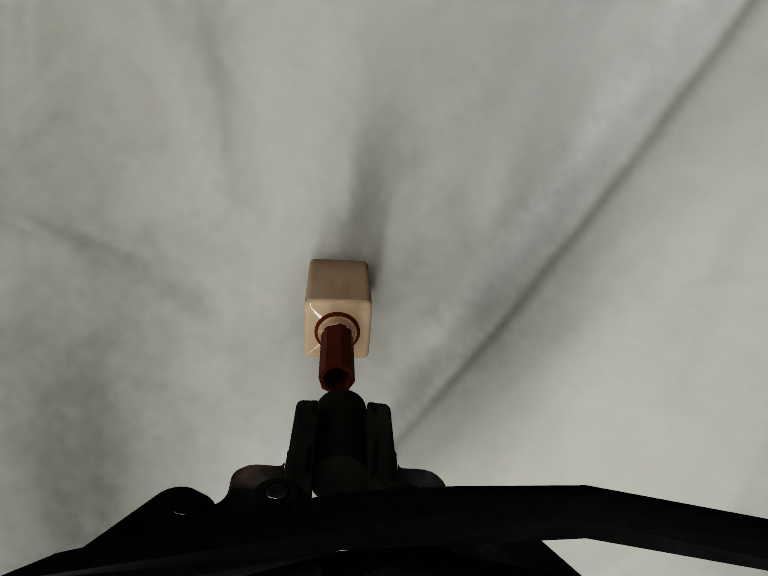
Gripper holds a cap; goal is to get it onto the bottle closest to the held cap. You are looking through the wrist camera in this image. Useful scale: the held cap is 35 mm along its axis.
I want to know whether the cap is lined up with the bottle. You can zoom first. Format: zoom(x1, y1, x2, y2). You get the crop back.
zoom(220, 320, 420, 520)
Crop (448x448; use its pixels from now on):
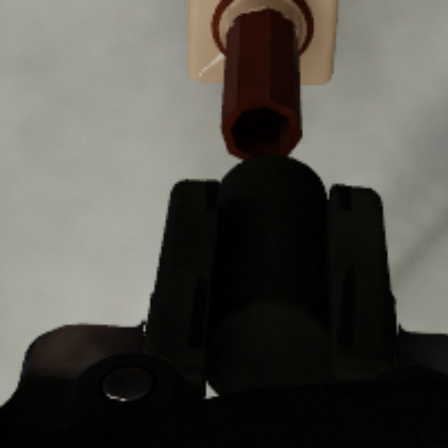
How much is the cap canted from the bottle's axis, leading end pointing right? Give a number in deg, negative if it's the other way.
0
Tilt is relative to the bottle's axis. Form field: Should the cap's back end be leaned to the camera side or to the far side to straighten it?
The back end should be leaned 6° to the far side.
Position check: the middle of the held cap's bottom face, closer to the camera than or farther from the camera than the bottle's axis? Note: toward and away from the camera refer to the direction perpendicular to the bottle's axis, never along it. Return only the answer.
farther
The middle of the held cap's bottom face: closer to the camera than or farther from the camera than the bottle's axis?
farther
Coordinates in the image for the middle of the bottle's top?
(261, 132)
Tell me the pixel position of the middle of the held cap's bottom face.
(271, 203)
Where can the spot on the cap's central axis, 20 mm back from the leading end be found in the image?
(270, 286)
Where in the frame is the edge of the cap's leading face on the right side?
(327, 202)
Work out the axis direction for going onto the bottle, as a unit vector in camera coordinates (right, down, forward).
[-0.07, -0.43, 0.90]
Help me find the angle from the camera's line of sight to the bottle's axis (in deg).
35
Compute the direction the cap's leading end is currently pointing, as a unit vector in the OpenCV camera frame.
[-0.07, -0.35, 0.94]
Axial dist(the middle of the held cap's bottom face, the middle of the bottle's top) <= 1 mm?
no
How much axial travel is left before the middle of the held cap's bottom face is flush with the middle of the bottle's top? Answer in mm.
11.4 mm
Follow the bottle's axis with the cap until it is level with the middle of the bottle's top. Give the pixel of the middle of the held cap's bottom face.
(271, 156)
